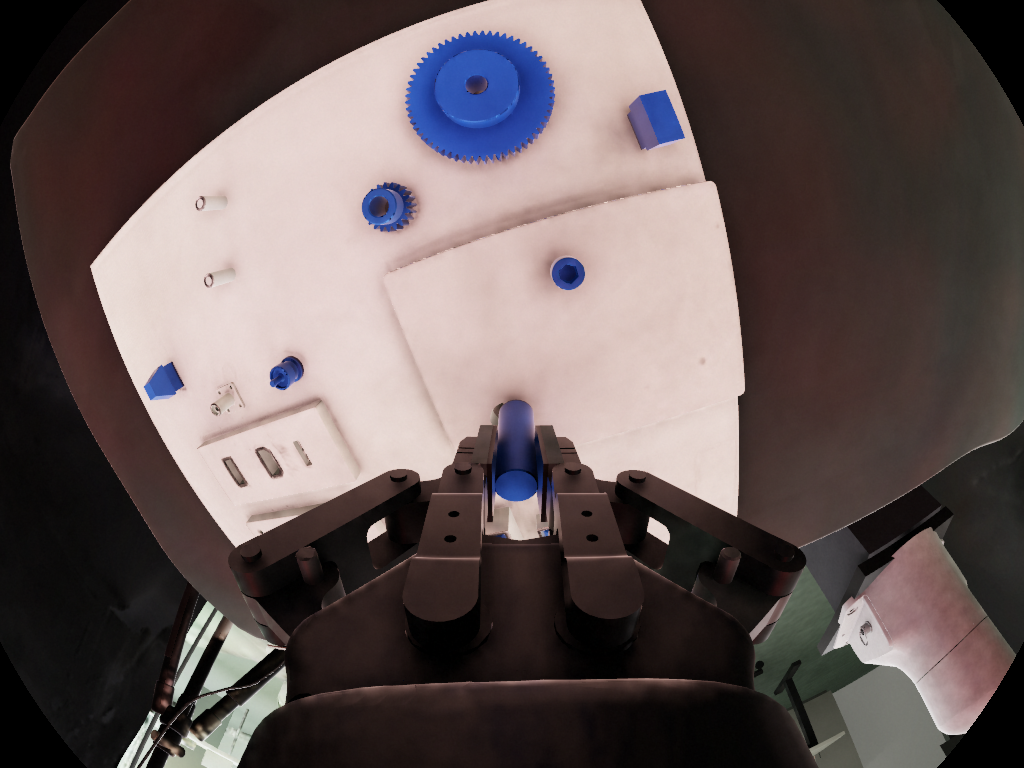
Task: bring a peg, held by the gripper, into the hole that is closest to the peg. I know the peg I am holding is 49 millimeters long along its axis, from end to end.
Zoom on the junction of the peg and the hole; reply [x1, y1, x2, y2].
[450, 350, 610, 510]
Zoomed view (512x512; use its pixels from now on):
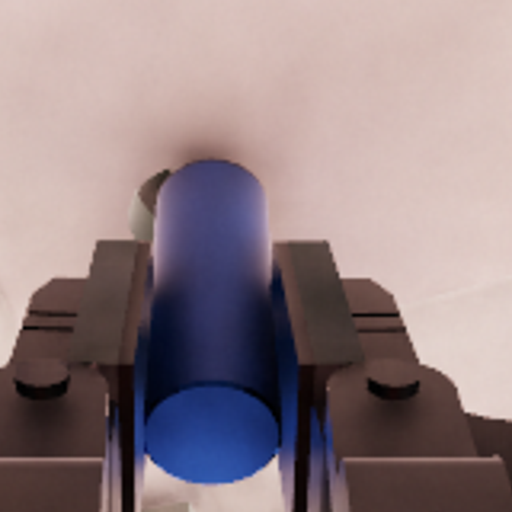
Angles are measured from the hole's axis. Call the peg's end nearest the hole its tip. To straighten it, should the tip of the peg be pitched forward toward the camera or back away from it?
The tip should be pitched back away from the camera.
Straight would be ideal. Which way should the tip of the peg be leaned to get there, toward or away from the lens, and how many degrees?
Away from the lens, 4°
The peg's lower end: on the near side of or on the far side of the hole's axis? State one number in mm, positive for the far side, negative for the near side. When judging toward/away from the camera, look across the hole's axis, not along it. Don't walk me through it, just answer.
-3.7
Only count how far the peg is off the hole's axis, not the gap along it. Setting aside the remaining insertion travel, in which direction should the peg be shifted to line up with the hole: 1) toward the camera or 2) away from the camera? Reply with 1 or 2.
2
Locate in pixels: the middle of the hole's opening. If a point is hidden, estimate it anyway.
[187, 219]
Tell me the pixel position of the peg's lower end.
[212, 205]
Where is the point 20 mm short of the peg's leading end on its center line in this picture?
[212, 285]
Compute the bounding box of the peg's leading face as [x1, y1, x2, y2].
[156, 157, 267, 251]
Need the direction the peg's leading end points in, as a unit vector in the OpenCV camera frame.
[0.01, -0.46, 0.89]
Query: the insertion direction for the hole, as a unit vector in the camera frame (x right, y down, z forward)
[0.02, -0.40, 0.92]
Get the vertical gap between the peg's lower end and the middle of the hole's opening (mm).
2.3
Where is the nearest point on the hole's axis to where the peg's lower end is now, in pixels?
[186, 227]
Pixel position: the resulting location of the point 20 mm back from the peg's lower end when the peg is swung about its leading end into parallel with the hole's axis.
[210, 277]
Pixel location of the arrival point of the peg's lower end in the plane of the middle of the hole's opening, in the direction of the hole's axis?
[212, 198]
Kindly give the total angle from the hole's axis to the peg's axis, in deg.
4
